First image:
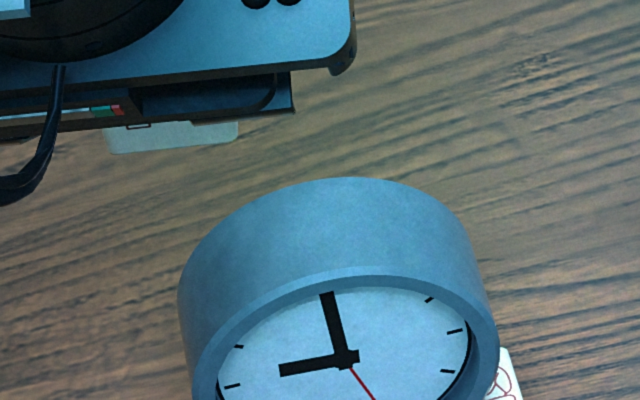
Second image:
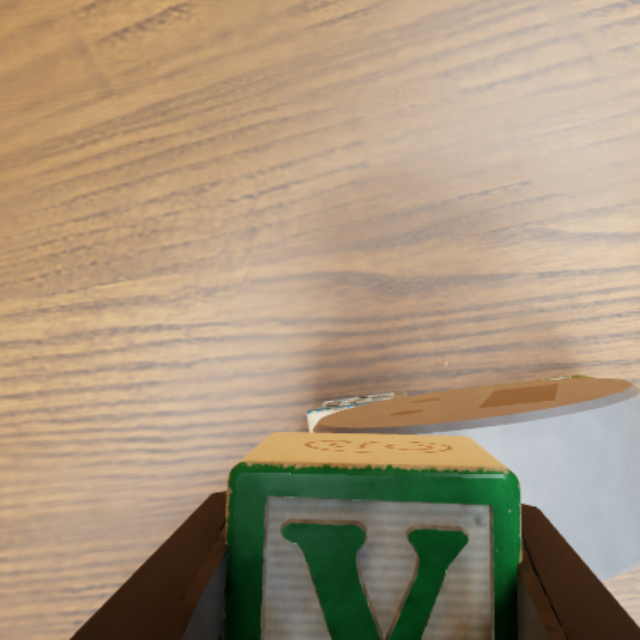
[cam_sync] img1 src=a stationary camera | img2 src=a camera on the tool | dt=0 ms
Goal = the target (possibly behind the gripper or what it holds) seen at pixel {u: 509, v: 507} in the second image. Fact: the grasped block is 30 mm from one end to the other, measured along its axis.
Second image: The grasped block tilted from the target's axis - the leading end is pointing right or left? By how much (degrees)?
1° left

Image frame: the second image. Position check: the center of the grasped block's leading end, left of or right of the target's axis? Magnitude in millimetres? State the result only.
25.6 mm left

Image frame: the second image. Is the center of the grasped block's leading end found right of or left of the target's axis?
Left

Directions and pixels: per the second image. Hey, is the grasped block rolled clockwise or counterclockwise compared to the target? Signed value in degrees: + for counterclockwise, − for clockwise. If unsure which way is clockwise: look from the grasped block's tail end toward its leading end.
-9

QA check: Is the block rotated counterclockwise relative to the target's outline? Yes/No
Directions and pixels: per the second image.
No

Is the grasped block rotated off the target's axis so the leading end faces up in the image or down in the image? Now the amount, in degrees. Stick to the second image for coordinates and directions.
1° down

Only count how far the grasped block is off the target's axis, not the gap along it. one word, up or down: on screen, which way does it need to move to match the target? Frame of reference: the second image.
down

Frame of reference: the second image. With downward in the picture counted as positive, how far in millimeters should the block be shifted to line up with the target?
+3.7 mm
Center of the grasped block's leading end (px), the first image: (174, 106)
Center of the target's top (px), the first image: (313, 226)
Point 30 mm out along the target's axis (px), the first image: (294, 136)
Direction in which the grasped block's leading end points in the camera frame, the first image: [0.14, 0.70, 0.70]
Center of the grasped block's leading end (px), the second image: (370, 544)
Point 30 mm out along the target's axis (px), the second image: (545, 554)
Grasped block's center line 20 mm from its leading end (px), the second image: (370, 590)
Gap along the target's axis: 40.6 mm
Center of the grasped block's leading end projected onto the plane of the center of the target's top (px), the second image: (371, 485)
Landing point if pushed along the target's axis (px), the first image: (207, 228)
